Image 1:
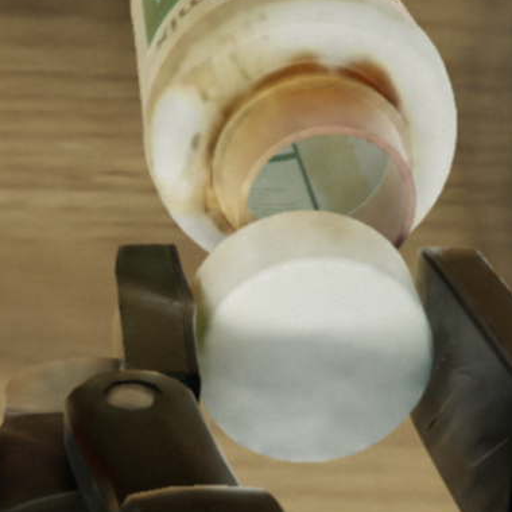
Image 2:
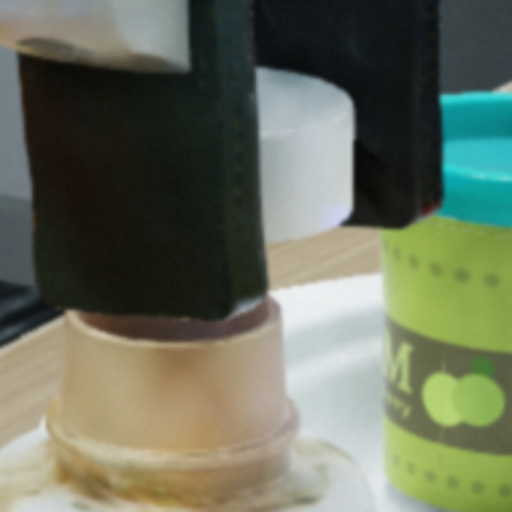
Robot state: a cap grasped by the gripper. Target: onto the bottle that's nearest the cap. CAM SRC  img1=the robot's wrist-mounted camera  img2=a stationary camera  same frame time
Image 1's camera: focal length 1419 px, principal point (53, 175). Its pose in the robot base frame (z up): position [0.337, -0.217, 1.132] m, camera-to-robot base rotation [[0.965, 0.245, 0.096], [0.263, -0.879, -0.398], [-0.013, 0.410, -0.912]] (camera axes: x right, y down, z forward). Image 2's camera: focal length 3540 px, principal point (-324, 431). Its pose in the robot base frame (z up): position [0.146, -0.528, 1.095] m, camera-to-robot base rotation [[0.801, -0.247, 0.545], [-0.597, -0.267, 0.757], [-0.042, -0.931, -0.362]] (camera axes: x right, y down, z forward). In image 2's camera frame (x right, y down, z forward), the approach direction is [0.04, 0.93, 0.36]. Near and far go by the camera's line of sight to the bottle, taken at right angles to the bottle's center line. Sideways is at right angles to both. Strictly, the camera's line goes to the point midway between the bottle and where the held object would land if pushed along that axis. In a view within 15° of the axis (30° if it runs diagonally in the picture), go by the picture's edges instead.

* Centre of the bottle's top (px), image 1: (327, 208)
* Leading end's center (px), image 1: (298, 312)
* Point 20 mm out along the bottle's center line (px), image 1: (356, 286)
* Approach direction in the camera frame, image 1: [0.01, -0.41, 0.91]
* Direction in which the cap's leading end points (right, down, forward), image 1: [-0.01, -0.42, 0.91]
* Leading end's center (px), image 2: (212, 209)
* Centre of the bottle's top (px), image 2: (173, 308)
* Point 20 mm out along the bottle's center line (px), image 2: (175, 120)
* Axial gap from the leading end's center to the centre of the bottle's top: 0.0132 m
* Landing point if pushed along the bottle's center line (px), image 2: (210, 335)
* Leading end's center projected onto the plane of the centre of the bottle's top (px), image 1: (283, 260)
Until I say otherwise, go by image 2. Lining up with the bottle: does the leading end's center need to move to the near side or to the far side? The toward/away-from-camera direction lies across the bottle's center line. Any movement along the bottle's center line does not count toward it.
Far side
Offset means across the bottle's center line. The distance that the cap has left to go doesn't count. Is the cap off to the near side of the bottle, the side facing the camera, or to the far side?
near
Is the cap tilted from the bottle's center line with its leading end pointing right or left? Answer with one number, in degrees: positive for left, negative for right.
+1
